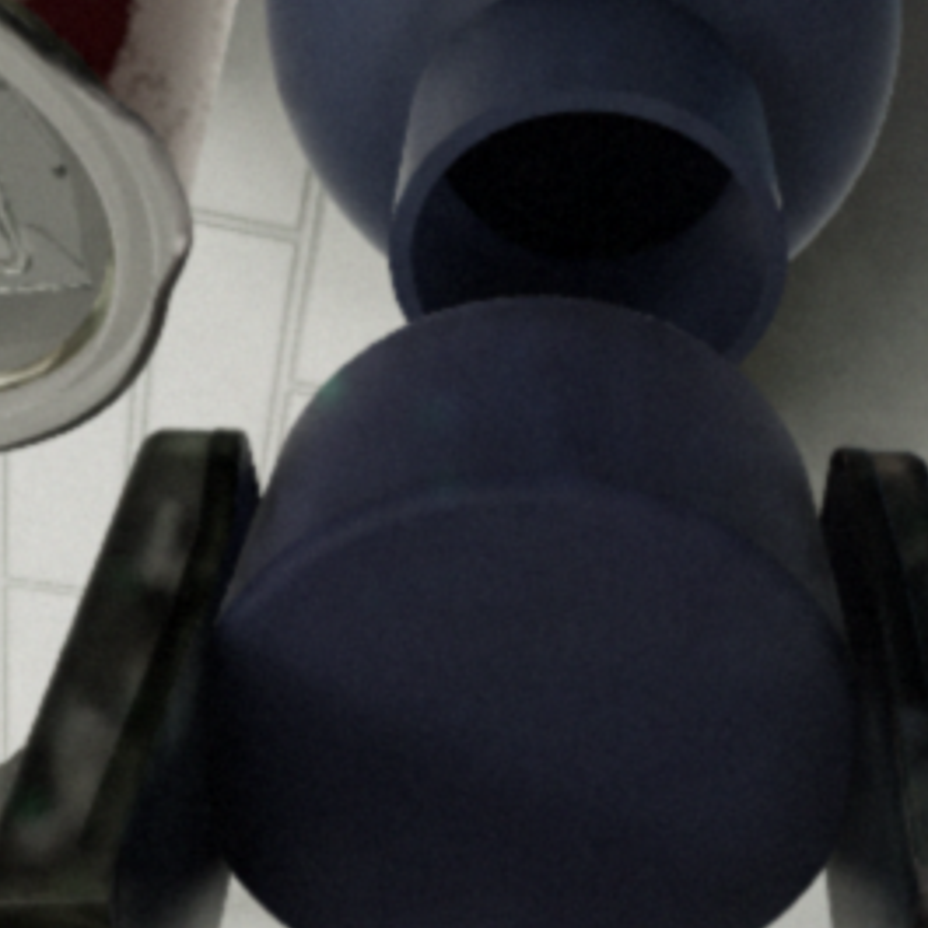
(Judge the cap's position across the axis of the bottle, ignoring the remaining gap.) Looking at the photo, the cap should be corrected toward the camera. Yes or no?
Yes
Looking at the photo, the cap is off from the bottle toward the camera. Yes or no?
No
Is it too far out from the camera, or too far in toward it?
Too far out from the camera, 4.7 mm.
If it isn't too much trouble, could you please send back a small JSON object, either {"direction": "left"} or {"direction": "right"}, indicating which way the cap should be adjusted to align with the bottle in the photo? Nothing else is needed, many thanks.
{"direction": "right"}
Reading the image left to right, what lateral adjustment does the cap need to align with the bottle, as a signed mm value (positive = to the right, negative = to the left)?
+3.6 mm
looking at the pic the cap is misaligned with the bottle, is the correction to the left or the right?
to the right
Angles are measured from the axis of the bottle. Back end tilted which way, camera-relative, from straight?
Toward the camera.
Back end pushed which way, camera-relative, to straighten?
Away from the camera.
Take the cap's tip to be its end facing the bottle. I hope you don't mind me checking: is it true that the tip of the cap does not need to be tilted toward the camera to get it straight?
No
